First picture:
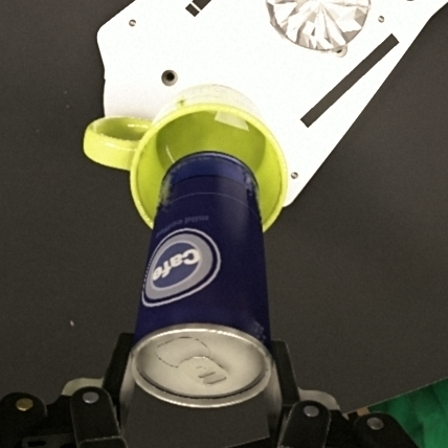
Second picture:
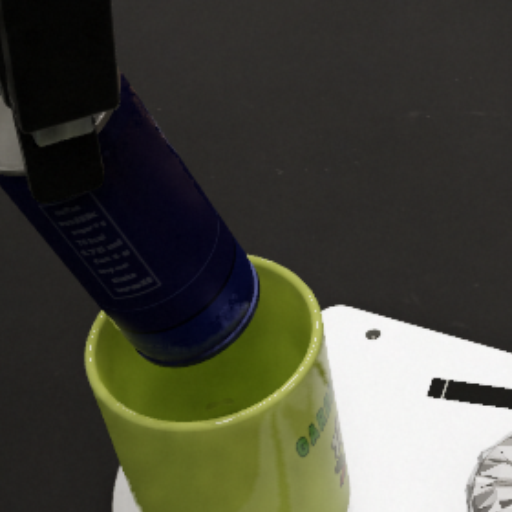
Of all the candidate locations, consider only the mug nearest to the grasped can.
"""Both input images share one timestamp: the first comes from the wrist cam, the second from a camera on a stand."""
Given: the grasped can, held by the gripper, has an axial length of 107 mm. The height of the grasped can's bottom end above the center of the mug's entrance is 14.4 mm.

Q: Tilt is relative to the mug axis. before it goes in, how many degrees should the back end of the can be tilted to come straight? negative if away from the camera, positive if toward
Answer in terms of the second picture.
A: -3°
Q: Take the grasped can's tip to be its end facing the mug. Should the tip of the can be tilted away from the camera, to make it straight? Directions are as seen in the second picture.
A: No
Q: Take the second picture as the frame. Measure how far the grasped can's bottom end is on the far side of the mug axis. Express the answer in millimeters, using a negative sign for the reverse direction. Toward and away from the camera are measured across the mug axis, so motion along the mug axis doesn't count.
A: -1
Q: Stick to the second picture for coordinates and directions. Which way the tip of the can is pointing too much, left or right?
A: It points too much to the right.
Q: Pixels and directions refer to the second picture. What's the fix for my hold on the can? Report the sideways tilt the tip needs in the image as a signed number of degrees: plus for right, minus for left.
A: -15°
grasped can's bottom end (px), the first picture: (209, 192)
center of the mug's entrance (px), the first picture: (209, 182)
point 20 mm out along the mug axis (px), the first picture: (208, 195)
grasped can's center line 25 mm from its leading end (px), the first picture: (208, 223)
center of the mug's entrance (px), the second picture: (202, 335)
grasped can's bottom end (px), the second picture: (194, 308)
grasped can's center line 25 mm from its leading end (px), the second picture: (162, 265)
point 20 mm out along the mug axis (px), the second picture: (191, 295)
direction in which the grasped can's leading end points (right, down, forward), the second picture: [0.40, 0.54, 0.74]
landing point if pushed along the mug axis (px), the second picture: (202, 336)
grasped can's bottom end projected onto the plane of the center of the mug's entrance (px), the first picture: (210, 182)
